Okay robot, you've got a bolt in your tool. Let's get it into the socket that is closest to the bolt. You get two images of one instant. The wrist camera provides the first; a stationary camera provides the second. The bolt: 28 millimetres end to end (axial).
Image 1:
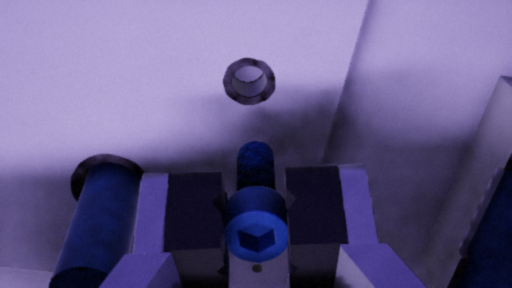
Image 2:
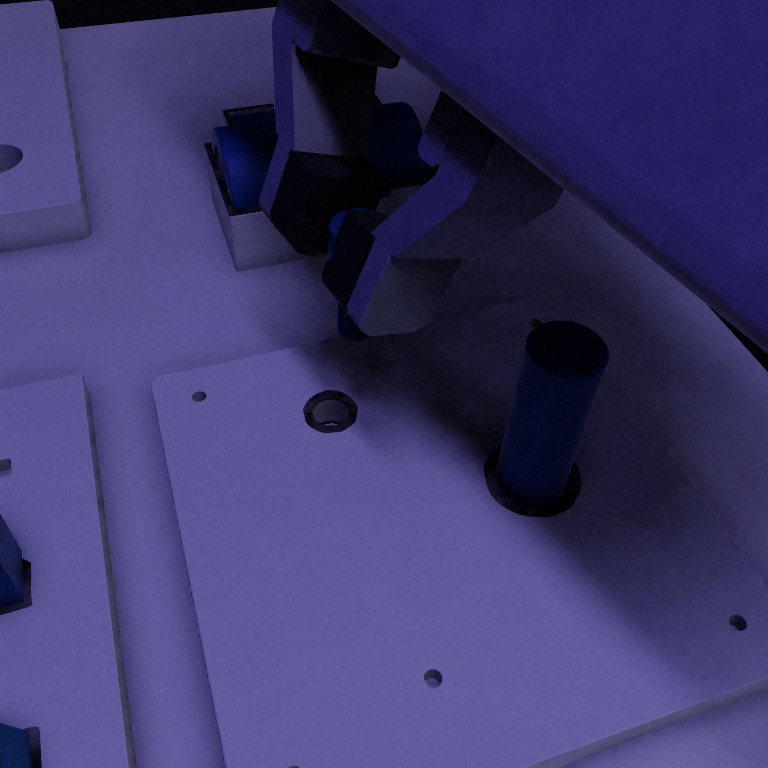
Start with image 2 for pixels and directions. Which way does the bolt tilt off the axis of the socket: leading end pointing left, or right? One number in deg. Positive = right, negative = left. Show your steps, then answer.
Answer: Leading end at [355, 328]
10 mm back along its center line: [357, 295]
If it were straight, that would be at [355, 294]
The difference has a component of 1.4 px right
At about 4.76 px/mm, that's 1.4 / 4.76 = 0.3 mm
Its tail end leans asin(0.3 / 10) = 2° that way, so its leading end points left
Answer: -2
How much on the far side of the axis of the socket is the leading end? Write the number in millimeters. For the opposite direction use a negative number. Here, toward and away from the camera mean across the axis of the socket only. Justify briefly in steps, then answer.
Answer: Image 2: leading end at [355, 328], socket at [330, 411]
Image 1: leading end at [255, 154], socket at [249, 82]
Let g be the gap along the axis, d the offset away from image 2's camera, and s the offset to the right in image 2
s ≈ 5.8 mm
In image 2 it looks 18.0 mm out along the axis: 0.65 g + 0.76 d - 0.02 s = 18.0
In image 1 it looks -0.1 mm across the axis (right is positive): 0.85 d - 0.53 s = -0.1
Solving: g = 23.8 mm, d = 3.5 mm
Answer: +3.5
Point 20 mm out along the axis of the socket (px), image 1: [252, 120]
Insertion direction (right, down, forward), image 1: [-0.05, -0.51, 0.86]
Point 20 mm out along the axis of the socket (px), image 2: [329, 352]
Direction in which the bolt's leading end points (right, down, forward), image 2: [-0.07, 0.66, 0.75]
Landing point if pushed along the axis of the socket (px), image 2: [354, 400]
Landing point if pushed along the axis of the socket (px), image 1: [251, 105]
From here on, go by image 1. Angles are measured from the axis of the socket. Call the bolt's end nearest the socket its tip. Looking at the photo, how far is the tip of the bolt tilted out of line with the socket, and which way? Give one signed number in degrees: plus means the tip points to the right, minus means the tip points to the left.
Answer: 2°
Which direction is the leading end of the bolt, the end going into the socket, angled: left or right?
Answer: right
